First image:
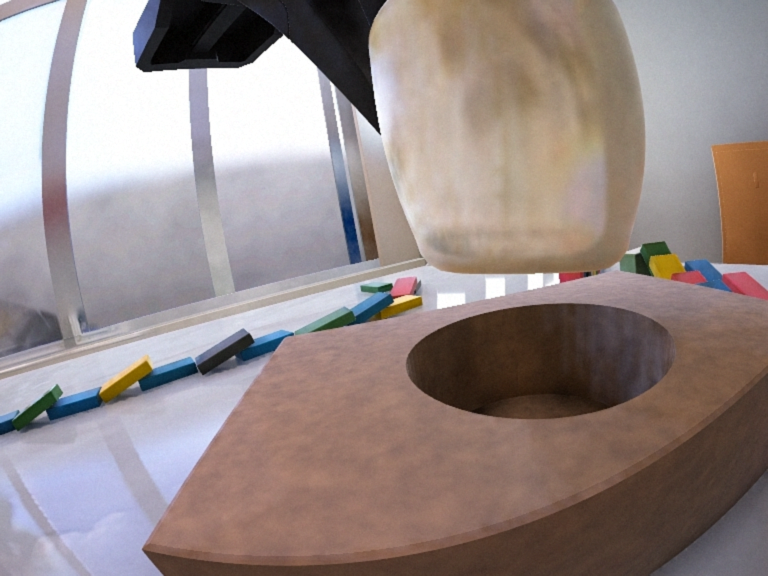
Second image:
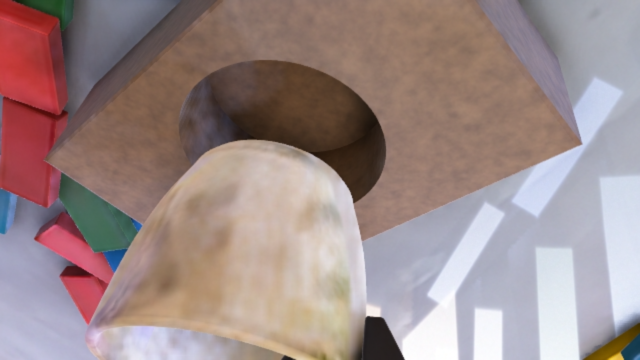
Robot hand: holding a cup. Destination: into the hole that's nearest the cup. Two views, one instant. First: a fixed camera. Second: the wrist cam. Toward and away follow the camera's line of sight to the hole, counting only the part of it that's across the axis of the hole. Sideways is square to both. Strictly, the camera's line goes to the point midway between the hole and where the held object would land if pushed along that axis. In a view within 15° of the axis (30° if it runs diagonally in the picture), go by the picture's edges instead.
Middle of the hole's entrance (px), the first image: (540, 341)
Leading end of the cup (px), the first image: (524, 270)
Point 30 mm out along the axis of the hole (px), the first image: (525, 197)
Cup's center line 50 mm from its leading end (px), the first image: (498, 47)
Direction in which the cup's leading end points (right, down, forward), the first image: [0.04, 1.00, 0.08]
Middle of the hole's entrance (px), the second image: (281, 148)
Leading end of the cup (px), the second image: (275, 182)
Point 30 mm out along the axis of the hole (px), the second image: (259, 231)
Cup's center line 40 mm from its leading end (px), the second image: (235, 331)
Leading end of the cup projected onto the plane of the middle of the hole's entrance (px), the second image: (286, 141)
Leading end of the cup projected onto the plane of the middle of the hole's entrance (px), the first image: (530, 345)

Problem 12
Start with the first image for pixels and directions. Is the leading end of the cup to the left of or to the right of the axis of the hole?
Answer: Left

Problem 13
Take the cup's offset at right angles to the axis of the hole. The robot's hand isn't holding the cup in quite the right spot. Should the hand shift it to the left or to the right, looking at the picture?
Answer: It should shift it to the right.

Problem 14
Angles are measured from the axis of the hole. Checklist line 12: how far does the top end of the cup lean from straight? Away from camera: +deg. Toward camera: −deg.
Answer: 8°

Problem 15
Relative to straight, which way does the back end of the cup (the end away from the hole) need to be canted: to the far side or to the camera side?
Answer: Camera side

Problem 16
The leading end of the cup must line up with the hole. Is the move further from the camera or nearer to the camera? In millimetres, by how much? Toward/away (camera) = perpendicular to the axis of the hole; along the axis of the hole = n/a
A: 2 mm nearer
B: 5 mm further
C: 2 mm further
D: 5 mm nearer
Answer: C

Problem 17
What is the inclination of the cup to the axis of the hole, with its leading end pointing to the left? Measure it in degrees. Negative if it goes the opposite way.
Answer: 5

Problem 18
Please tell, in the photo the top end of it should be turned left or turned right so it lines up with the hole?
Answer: left

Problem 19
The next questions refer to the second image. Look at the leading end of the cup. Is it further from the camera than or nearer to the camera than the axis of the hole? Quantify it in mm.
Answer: Nearer, 3 mm
